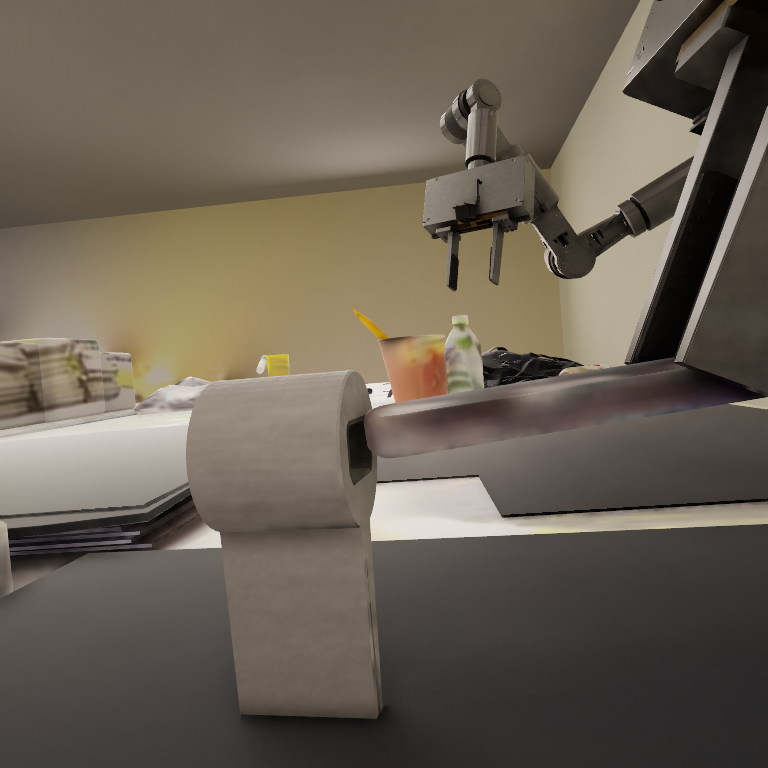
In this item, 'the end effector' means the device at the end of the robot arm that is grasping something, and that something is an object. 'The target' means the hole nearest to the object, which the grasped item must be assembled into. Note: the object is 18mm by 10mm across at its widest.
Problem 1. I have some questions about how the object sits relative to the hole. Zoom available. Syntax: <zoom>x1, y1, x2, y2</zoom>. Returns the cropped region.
<zoom>300, 250, 730, 680</zoom>
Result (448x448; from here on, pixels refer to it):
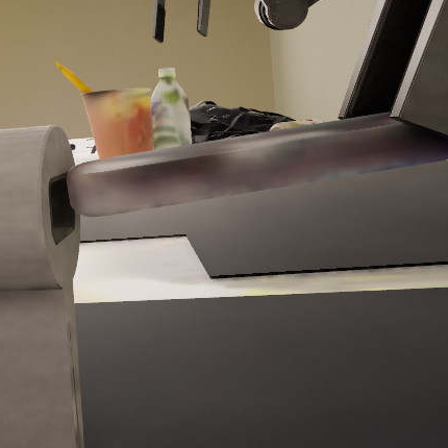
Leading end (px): [68, 191]
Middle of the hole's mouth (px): [63, 206]
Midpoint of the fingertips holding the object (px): [413, 130]
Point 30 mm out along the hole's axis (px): [196, 198]
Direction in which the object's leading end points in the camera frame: [-0.99, 0.16, -0.01]
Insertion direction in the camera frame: [-0.98, 0.07, 0.19]
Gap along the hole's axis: 1.0 mm
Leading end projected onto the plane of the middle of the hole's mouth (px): [64, 191]
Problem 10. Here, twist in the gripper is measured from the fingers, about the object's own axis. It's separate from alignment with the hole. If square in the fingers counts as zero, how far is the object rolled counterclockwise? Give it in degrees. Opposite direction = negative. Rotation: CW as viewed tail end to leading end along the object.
+8.0
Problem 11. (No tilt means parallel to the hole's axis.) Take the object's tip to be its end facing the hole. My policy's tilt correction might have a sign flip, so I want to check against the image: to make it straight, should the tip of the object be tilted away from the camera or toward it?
The tip should be tilted away from the camera.
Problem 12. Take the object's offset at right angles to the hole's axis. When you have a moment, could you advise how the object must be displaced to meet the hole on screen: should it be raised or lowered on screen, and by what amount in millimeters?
Lowered, 3.3 mm
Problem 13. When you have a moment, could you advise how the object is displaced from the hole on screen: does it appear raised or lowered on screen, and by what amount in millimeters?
Raised, 3.3 mm
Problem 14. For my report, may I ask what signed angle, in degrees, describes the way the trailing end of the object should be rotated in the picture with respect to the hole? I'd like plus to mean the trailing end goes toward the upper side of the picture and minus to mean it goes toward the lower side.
-5.9°
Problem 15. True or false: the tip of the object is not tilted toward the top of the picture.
True
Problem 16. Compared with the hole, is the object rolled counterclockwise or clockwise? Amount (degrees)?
8.8 deg counterclockwise
